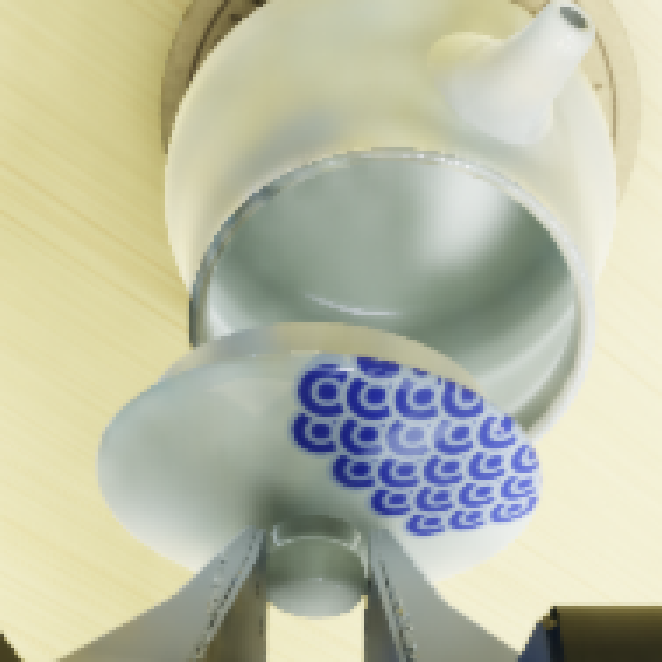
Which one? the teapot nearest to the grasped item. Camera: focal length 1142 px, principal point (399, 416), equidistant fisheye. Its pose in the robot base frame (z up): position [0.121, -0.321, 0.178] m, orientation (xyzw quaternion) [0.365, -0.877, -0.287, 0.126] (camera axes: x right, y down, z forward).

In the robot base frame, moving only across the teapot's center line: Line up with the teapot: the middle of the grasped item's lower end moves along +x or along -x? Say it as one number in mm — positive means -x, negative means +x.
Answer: 2
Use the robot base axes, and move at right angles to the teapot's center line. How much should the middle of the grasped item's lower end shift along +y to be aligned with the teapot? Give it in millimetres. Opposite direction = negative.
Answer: -13
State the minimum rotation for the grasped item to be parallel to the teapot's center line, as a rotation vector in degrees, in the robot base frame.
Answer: [14, 12, 0]
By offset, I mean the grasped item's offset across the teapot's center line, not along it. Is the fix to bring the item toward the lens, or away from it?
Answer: Toward the lens, 8 mm.
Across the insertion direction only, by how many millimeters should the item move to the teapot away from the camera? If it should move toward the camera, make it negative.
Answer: -8 mm
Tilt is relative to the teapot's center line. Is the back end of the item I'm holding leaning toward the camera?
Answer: No.
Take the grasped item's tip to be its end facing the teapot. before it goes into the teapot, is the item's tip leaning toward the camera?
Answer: yes
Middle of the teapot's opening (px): (392, 339)
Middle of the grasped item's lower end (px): (320, 429)
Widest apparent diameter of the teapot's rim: 382 px
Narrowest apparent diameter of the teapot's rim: 322 px
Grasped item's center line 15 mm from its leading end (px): (316, 517)
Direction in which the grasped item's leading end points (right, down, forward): [0.00, -0.82, 0.58]
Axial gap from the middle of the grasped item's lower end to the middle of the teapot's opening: 12 mm
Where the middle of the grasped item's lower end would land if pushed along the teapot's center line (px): (324, 383)
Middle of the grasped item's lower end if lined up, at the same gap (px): (393, 383)
